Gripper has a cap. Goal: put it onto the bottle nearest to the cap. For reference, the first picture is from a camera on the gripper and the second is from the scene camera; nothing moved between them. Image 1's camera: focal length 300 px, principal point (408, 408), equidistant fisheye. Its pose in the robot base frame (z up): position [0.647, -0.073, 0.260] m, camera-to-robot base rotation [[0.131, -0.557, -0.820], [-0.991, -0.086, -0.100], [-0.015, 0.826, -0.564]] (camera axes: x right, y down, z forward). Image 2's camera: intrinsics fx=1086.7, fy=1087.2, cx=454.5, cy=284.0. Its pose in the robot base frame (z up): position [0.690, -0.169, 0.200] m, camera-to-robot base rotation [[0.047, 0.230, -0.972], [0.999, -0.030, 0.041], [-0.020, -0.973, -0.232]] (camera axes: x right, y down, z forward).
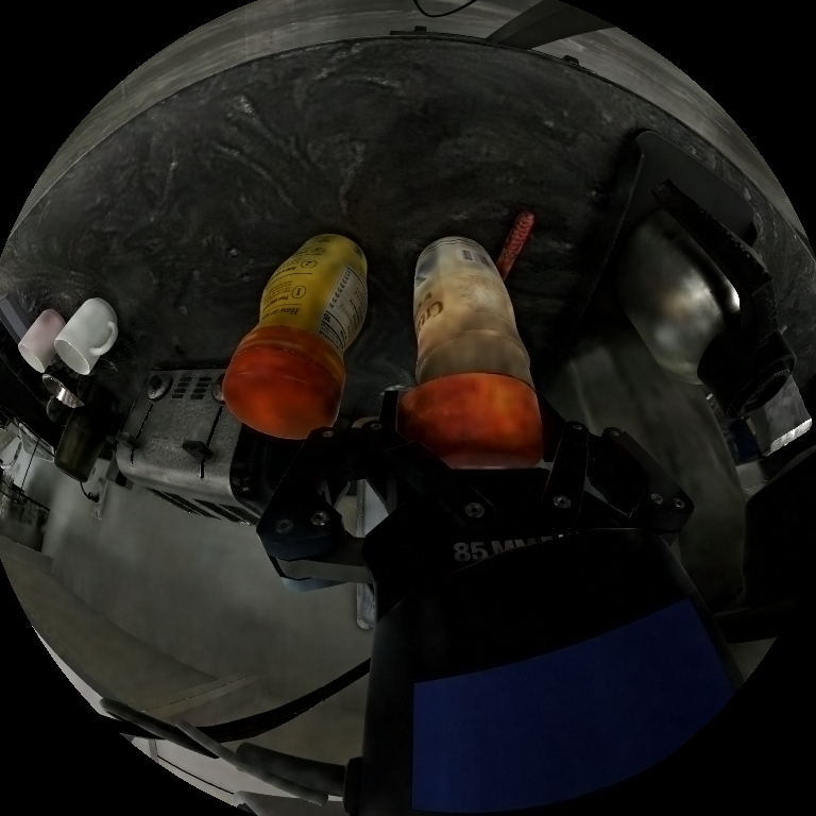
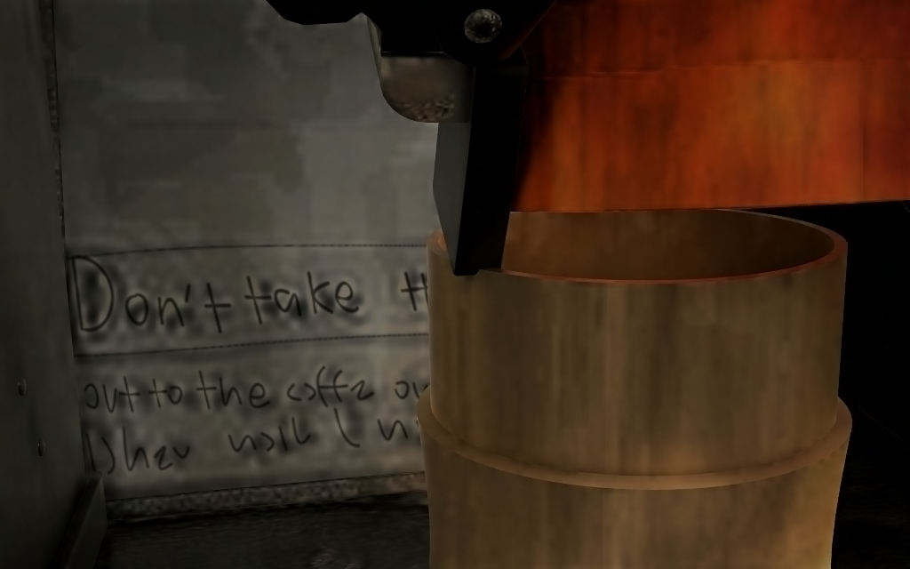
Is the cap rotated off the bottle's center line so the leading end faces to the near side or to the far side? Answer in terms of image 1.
Near side
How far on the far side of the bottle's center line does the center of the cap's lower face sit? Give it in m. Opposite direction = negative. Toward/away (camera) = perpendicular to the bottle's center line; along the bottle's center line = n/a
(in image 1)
-0.0133
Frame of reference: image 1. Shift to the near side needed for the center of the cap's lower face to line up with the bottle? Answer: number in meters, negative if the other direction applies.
-0.0133
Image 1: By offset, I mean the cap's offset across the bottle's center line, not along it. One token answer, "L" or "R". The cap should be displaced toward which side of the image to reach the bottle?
R
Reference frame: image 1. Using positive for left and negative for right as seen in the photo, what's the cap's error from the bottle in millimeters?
+6.8 mm
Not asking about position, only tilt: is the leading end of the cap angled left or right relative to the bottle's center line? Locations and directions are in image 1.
Right
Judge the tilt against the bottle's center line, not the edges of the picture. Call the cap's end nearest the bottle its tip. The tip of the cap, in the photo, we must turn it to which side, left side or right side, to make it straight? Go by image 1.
left
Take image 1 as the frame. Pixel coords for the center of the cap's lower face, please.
(467, 411)
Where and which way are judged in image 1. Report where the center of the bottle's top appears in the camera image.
(479, 411)
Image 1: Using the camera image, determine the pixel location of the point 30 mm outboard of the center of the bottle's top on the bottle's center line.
(485, 458)
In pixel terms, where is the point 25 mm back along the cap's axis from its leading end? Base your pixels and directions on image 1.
(470, 456)
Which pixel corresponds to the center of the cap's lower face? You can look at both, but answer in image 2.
(715, 199)
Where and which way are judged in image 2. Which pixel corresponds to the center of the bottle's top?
(631, 236)
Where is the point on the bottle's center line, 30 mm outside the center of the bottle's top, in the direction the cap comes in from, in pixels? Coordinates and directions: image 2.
(634, 54)
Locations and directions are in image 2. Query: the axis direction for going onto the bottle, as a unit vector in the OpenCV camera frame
[0.02, 0.97, 0.23]
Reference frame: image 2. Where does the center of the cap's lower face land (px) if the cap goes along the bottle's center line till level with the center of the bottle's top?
(713, 245)
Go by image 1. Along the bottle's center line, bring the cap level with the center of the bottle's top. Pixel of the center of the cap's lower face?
(465, 400)
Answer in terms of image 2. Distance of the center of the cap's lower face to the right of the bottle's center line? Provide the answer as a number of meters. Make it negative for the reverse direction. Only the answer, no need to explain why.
0.0133
